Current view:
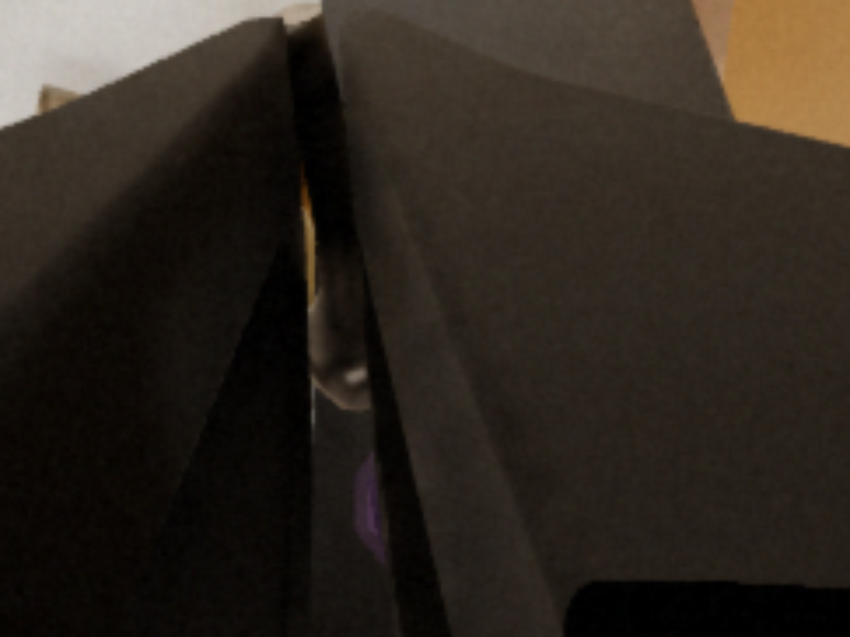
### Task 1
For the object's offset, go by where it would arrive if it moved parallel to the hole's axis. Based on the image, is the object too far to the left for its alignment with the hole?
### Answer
Yes
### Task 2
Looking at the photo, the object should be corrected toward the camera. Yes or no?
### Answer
Yes
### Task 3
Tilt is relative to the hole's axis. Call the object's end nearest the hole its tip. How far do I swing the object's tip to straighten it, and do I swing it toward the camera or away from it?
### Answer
15°, away from the camera
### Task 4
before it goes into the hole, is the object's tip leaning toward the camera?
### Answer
yes
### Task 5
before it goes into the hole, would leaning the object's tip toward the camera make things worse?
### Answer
yes
